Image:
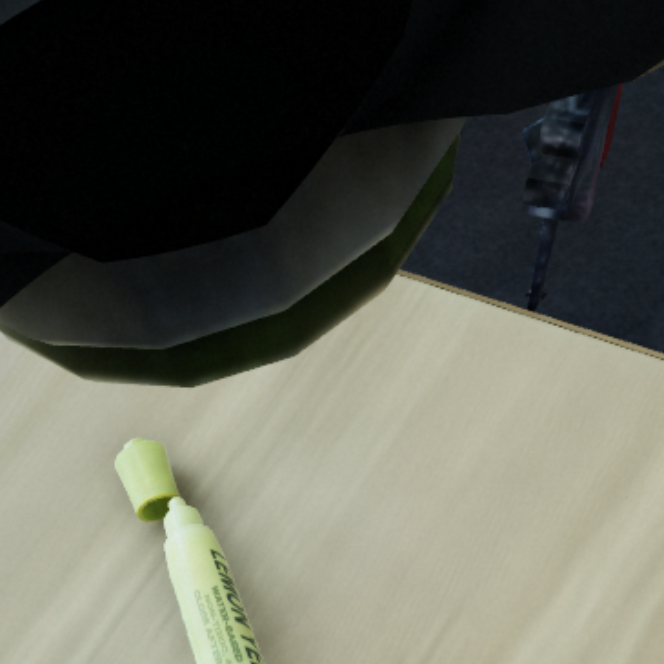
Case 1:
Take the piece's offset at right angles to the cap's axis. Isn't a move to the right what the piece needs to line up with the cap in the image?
No

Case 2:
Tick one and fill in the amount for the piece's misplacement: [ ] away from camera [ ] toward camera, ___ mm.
Toward camera, 5 mm

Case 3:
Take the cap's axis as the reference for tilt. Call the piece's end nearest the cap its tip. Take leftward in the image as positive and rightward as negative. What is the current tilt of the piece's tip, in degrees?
-2°

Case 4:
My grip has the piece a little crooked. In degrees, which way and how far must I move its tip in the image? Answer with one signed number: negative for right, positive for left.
2°

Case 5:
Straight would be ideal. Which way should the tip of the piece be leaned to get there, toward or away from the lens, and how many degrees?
Toward the lens, 11°

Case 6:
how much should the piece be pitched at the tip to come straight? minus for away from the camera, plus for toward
+11°
